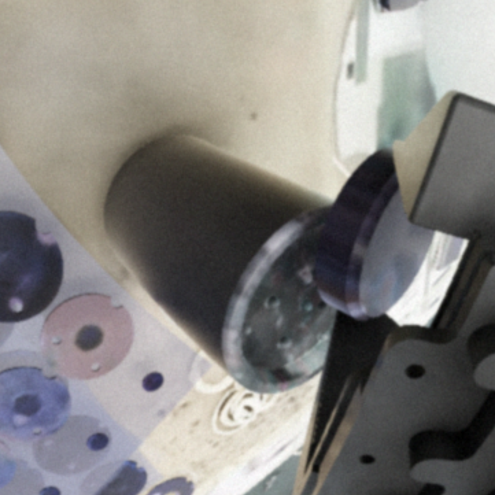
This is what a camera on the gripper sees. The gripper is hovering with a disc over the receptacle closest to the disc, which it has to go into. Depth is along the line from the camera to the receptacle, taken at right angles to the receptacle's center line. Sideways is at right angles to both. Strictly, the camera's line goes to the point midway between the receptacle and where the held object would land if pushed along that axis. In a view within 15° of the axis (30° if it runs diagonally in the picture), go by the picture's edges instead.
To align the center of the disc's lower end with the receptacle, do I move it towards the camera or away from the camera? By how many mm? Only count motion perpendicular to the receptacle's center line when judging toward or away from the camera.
Towards, 2.8 mm
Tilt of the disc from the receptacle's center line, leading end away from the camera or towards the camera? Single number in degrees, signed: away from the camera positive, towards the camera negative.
-4
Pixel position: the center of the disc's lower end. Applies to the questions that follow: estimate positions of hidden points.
(370, 229)
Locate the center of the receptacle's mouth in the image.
(315, 307)
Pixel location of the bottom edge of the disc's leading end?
(331, 305)
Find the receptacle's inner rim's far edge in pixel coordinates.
(356, 320)
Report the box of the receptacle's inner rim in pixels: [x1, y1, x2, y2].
[242, 221, 372, 384]
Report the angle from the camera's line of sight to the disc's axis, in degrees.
65°
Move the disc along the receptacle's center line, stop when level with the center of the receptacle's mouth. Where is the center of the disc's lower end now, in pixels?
(363, 226)
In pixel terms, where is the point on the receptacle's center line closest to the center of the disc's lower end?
(322, 311)
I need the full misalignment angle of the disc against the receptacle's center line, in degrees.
4°
